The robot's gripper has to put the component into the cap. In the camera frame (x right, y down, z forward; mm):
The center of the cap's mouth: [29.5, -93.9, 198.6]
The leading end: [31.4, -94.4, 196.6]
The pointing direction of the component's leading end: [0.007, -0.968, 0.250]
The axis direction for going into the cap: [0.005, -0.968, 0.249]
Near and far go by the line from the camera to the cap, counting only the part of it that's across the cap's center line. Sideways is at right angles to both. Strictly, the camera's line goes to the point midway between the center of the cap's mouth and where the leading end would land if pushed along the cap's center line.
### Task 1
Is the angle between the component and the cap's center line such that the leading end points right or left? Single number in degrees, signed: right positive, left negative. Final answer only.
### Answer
0

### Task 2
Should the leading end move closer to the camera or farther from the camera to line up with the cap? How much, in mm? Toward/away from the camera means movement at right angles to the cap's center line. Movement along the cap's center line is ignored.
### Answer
Farther, 1.7 mm

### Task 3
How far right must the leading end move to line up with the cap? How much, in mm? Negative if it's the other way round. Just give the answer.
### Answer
-2.3
